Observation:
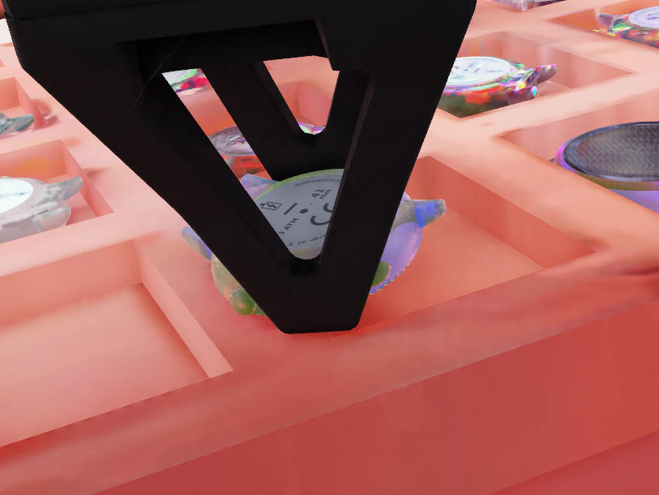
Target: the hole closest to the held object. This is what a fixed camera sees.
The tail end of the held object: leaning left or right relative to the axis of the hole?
left
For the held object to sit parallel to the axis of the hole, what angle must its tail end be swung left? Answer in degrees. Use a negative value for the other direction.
-7.9
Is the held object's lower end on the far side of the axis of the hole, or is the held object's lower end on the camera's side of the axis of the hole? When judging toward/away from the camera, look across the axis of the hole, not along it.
camera's side
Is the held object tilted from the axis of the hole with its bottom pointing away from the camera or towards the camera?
away
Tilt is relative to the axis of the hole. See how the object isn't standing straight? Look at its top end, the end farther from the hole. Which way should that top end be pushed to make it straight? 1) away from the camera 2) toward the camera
1
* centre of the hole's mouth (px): x=388, y=232
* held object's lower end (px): x=319, y=257
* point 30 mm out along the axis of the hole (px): x=375, y=101
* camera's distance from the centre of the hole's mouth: 24.6 cm
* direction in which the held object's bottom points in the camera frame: [0.28, 0.85, 0.45]
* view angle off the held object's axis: 58.2°
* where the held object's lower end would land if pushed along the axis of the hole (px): x=321, y=278
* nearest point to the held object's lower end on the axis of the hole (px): x=386, y=212
